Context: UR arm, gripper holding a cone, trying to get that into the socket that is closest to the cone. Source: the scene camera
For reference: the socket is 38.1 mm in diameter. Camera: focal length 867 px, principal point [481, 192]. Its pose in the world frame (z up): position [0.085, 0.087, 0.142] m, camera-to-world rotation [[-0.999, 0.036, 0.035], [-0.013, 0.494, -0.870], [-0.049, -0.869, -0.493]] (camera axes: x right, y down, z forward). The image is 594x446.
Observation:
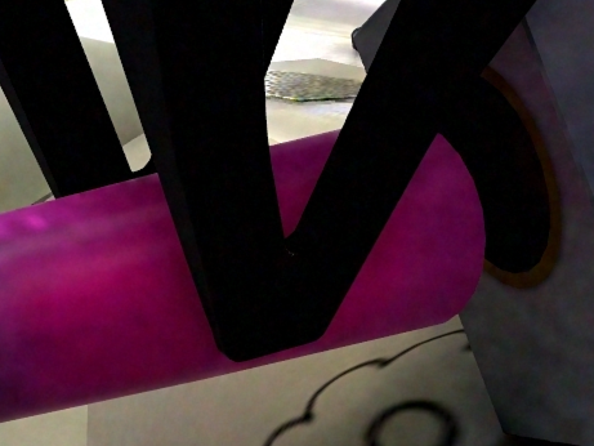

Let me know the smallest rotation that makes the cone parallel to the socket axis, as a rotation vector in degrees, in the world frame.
[-9, 13, -13]

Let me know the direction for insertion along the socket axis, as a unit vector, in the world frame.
[-0.82, -0.58, 0.00]

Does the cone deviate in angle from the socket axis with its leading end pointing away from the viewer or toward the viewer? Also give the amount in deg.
away, 20°

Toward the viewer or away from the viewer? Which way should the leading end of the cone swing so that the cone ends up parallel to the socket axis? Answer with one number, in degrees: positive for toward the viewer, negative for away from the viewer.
20

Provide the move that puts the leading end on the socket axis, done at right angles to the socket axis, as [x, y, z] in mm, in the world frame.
[1.0, -1.4, 2.6]

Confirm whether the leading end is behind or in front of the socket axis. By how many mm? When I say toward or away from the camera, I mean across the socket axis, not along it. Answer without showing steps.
0.0 mm

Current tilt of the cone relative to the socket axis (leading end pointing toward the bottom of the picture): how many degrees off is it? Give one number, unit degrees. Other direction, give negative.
6

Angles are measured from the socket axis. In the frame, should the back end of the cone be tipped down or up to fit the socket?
down
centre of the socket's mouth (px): [484, 174]
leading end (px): [405, 223]
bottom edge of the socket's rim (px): [521, 273]
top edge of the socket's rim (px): [447, 75]
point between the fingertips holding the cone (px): [203, 309]
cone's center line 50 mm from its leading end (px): [126, 289]
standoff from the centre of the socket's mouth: 18.0 mm
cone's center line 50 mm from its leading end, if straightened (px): [106, 337]
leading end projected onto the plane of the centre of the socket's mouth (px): [490, 190]
